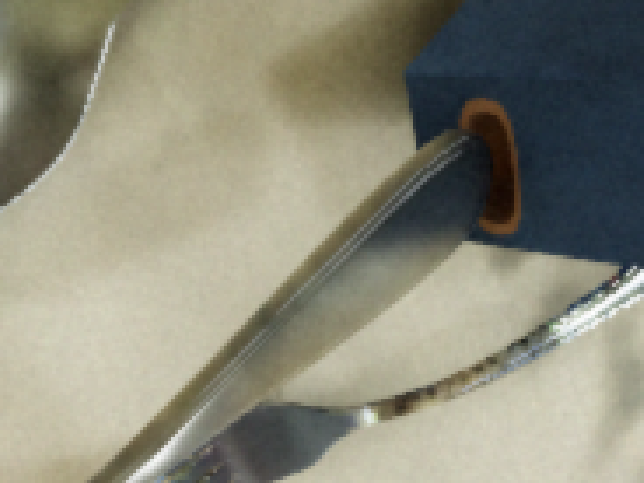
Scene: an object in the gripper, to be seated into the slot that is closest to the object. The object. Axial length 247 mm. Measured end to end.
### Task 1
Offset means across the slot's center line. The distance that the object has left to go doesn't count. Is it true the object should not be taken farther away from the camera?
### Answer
No

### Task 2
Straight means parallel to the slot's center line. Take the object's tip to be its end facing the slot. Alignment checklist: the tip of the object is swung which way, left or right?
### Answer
right

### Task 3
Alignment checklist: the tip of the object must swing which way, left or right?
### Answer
left

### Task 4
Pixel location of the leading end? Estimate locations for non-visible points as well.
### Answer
(483, 162)

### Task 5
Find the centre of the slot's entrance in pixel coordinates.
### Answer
(490, 170)

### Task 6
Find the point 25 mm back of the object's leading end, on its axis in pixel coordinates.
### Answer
(384, 250)

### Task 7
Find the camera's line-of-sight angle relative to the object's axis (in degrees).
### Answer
48.3

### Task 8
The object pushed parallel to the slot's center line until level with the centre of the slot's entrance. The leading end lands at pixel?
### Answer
(496, 146)

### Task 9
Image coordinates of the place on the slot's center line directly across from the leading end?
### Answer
(477, 185)

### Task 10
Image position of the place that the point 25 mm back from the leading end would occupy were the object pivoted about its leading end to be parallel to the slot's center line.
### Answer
(397, 262)
